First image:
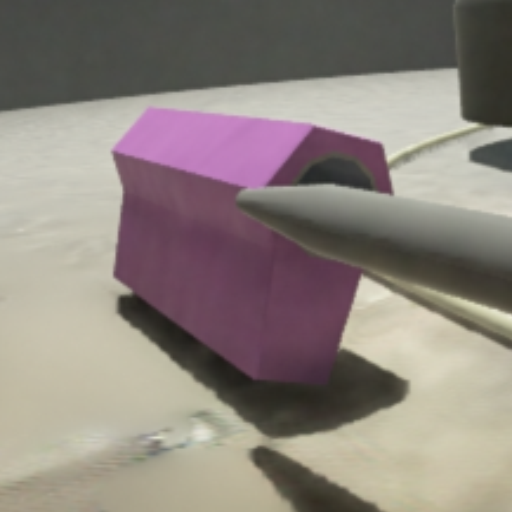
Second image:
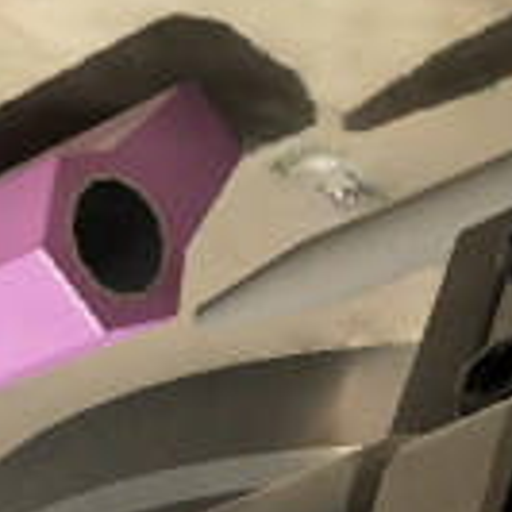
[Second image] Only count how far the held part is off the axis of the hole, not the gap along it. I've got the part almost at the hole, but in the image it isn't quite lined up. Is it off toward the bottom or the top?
bottom

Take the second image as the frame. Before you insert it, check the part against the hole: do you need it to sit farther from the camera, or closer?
Closer

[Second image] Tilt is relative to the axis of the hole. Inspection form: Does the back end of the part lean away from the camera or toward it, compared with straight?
The back end leans 2° toward the camera.

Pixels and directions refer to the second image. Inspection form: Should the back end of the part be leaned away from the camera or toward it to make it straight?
The back end should be leaned 2° away from the camera.
